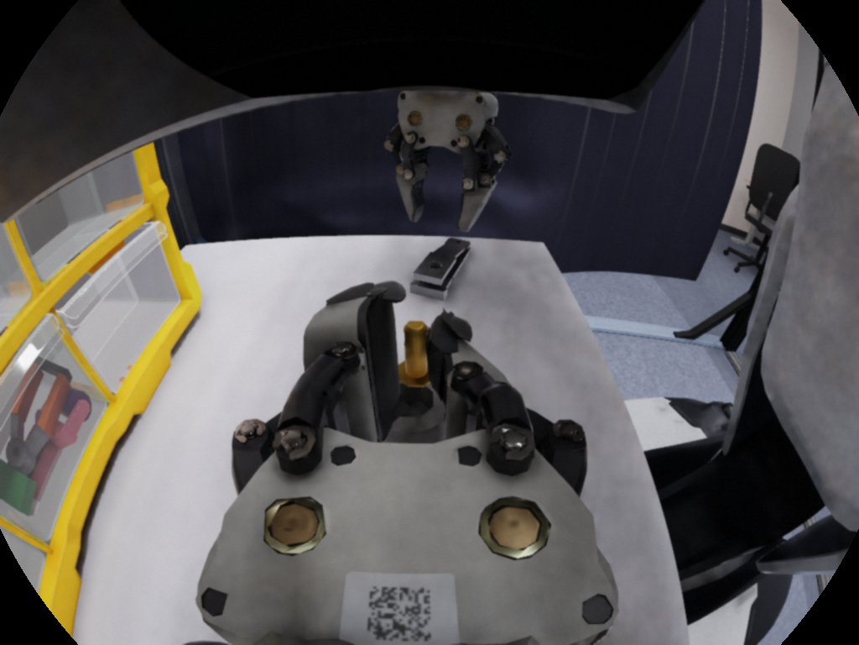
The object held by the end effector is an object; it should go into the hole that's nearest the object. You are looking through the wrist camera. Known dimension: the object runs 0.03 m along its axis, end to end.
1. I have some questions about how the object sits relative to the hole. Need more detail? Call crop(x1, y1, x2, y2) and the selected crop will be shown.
crop(350, 290, 510, 450)
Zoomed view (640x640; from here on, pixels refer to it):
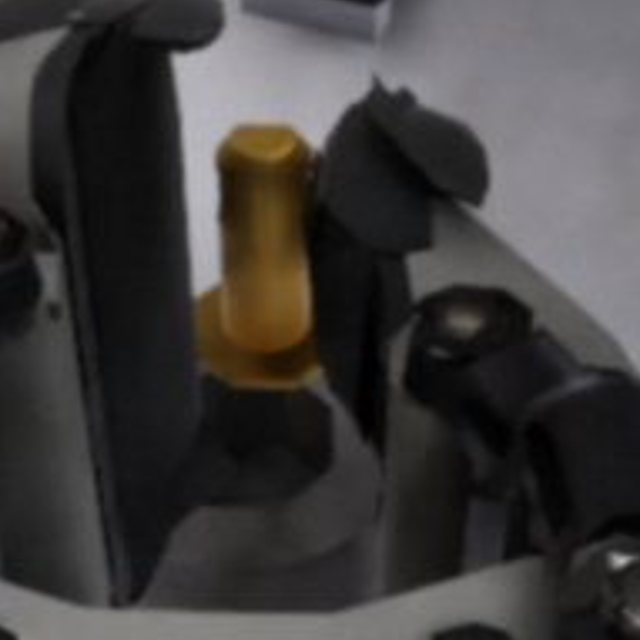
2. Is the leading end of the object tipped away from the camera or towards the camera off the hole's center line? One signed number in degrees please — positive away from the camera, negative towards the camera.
-3
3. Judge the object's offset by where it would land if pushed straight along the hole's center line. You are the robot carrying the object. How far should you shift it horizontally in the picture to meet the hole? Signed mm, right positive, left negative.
-2.6 mm
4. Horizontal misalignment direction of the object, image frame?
right
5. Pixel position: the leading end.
(267, 334)
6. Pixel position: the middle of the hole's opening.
(246, 434)
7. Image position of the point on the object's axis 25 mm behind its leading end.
(263, 170)
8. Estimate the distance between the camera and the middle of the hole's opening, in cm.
17.0 cm
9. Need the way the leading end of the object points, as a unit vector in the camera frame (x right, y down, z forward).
[-0.01, 0.79, 0.61]
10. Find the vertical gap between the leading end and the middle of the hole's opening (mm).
19.6 mm
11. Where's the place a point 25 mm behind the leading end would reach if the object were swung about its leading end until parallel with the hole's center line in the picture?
(268, 178)
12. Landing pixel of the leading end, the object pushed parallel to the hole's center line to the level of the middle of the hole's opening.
(266, 433)
